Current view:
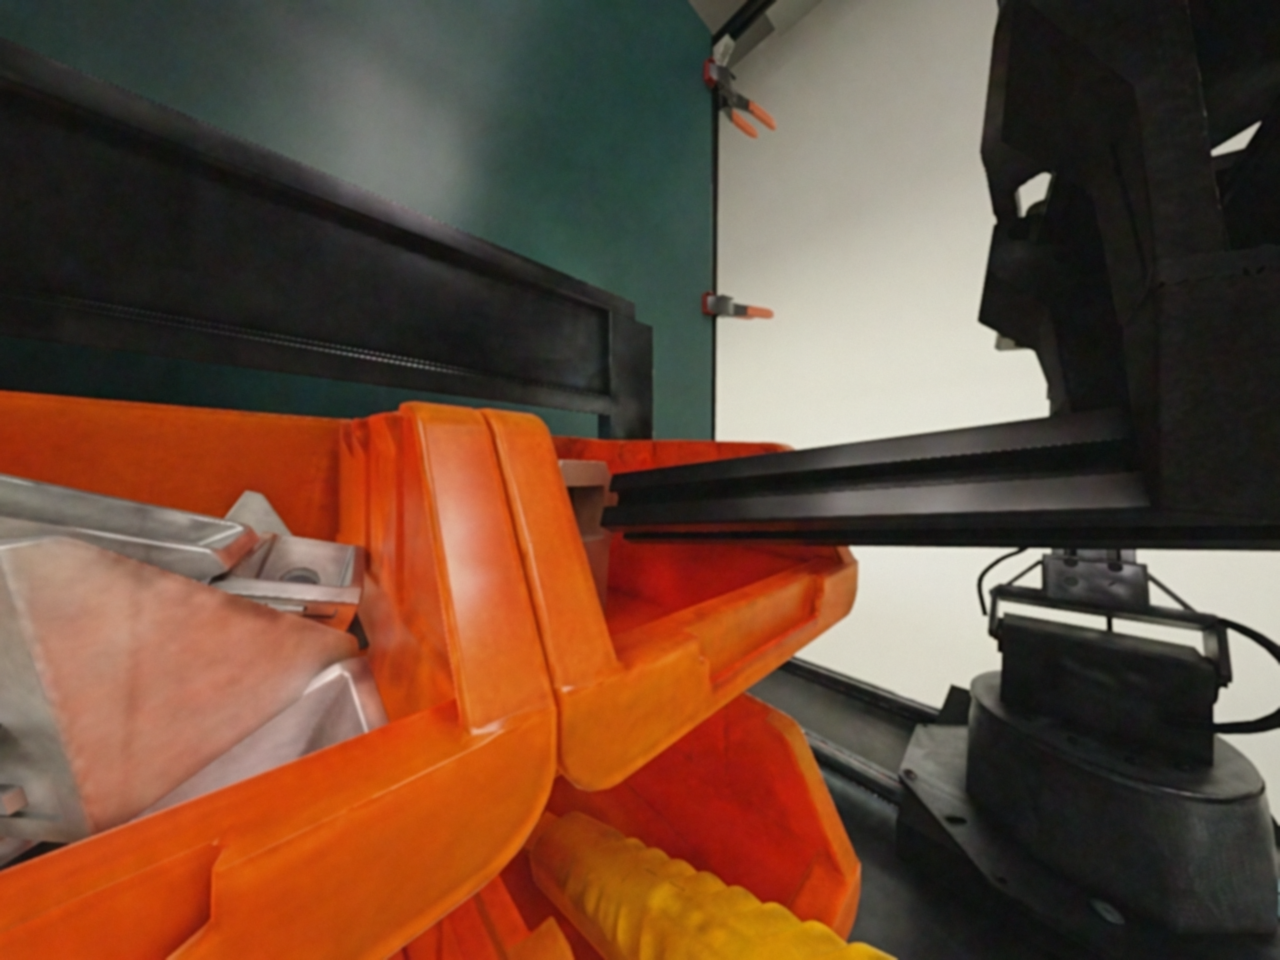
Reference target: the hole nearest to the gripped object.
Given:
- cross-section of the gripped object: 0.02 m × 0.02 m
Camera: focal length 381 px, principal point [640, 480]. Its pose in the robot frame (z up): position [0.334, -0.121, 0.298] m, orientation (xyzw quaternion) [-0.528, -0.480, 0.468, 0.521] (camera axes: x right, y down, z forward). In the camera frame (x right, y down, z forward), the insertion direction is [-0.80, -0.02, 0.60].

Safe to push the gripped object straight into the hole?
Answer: Not yet. Swing the gripped object's tail end 6° down in the image, pivoting on its leading end. Twist it 27° counterclockwise, as seen from its tail end. Move the gripped object 0.28 cm down in the image and 0.40 cm towards the camera. Then slide it straight in.
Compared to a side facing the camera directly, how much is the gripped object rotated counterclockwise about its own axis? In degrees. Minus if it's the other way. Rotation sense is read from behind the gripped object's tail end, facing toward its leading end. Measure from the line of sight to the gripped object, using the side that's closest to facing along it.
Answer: -25
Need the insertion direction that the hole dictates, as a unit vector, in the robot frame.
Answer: [-0.68, -0.73, 0.00]
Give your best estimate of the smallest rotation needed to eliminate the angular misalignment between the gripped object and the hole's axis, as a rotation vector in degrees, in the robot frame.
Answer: [-4, 4, -1]
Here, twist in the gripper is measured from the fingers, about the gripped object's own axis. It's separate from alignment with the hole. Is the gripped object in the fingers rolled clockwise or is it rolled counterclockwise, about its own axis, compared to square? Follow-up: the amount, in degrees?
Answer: 10° clockwise
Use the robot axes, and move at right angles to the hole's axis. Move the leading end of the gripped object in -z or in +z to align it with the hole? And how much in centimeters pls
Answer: 0.22 cm -z
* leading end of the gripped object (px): [623, 509]
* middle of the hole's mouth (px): [585, 513]
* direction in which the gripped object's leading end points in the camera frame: [-0.80, 0.09, 0.59]
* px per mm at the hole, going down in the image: 2.7
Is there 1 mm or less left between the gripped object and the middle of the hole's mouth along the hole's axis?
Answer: no
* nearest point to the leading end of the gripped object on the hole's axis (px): [615, 516]
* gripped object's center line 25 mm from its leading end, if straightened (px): [683, 514]
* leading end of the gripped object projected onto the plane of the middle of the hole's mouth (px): [593, 507]
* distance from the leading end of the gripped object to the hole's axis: 0.49 cm
